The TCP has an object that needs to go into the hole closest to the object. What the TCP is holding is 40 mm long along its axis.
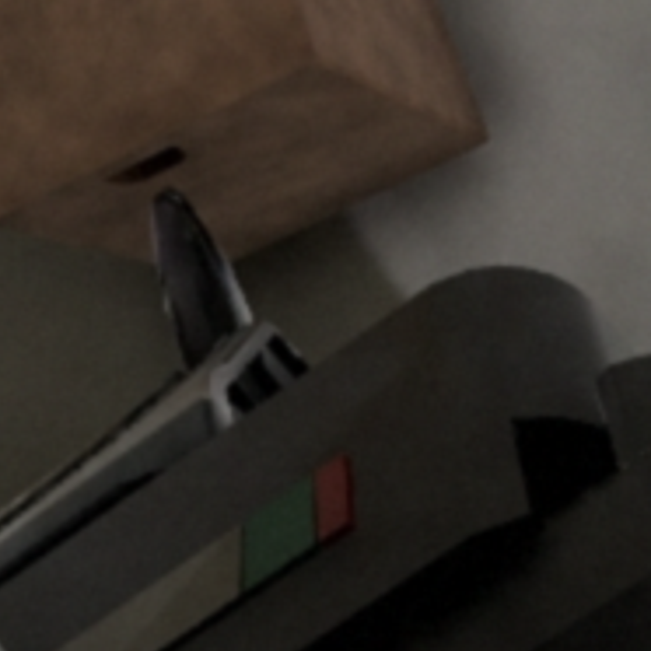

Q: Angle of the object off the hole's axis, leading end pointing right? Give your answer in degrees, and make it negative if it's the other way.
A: -3

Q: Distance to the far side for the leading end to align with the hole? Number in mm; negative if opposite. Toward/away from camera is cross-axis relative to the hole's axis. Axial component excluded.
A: -3

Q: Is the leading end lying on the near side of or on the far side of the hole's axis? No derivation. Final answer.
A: Far side

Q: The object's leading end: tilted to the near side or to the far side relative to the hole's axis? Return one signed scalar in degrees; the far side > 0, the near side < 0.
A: 16
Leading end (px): [171, 197]
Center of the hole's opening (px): [149, 167]
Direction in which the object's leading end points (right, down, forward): [-0.32, -0.69, 0.65]
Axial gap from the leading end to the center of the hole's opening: 3 mm
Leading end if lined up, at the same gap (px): [157, 192]
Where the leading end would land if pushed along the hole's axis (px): [164, 173]
